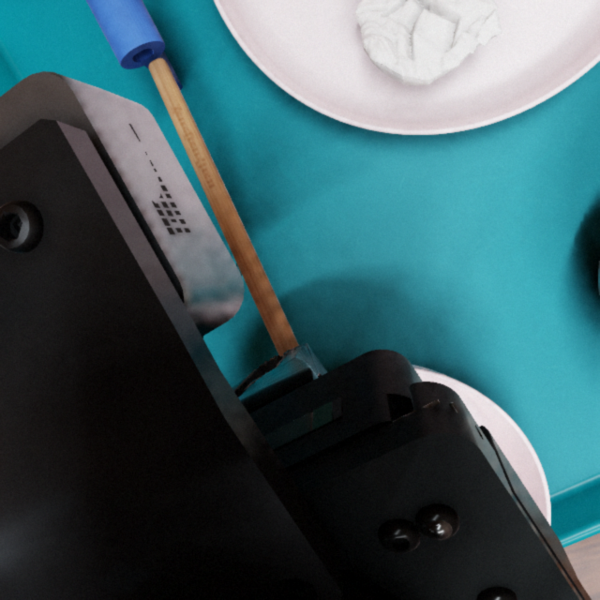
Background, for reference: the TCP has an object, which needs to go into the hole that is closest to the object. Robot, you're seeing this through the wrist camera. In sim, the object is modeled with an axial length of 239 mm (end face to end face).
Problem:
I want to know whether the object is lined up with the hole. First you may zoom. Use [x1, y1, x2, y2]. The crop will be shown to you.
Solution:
[100, 20, 200, 120]
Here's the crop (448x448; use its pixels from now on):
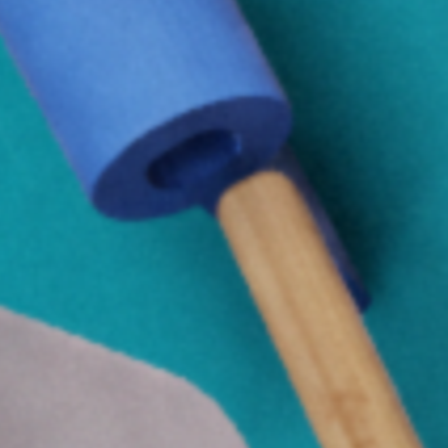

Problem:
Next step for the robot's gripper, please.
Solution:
Swing the object's rear end 3° to the right and 18° further from the camera, pivoting on its leading end. Shift the object 3.0 mm to the left and 4.0 mm nearer to the camera. Then guide it straight in.

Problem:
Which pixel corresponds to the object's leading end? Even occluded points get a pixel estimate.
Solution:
(256, 198)

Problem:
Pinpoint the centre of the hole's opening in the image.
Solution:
(193, 159)

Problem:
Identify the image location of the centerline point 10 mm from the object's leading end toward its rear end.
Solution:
(300, 293)

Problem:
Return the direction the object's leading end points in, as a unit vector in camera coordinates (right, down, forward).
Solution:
[-0.42, -0.88, 0.24]

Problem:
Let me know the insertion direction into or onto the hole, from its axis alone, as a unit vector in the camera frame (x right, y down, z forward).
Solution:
[-0.46, -0.88, -0.07]

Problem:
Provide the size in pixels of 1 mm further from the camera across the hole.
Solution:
5.1

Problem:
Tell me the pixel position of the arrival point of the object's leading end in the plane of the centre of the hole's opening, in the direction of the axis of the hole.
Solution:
(236, 161)
